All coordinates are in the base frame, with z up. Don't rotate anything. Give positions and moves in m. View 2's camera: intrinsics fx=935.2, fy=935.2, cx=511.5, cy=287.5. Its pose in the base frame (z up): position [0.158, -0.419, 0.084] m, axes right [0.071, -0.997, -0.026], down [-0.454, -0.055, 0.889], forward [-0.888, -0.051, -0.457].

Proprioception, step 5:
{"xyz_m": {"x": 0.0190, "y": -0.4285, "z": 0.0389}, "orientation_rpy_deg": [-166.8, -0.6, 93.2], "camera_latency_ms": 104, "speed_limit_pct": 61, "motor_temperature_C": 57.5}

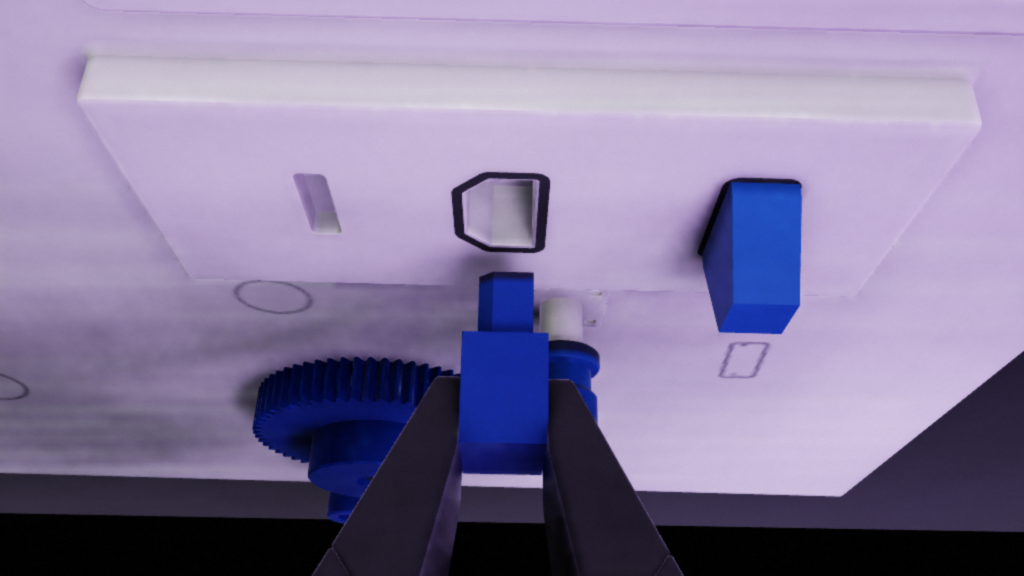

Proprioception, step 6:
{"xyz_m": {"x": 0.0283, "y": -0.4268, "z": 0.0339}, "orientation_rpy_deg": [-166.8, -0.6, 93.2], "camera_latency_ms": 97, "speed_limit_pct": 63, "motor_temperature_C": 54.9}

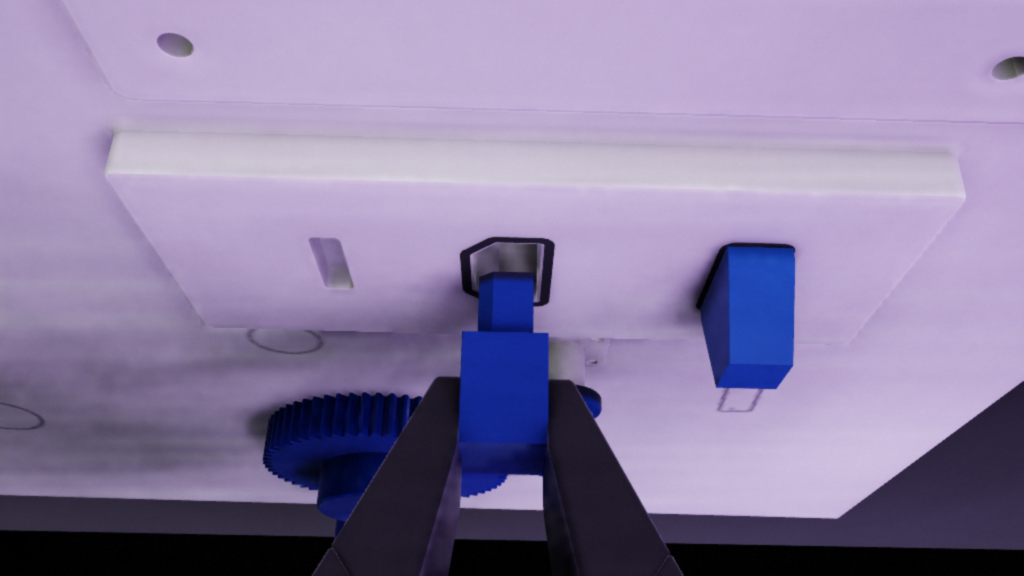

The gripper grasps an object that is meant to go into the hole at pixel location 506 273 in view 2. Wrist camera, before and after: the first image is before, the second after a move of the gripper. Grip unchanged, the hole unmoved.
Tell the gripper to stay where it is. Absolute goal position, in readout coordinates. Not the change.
{"x": 0.0283, "y": -0.4268, "z": 0.0339}
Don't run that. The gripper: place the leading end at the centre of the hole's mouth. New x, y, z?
{"x": 0.0285, "y": -0.4268, "z": 0.0305}
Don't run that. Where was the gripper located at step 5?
{"x": 0.0190, "y": -0.4285, "z": 0.0389}
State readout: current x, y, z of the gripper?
{"x": 0.0283, "y": -0.4268, "z": 0.0339}
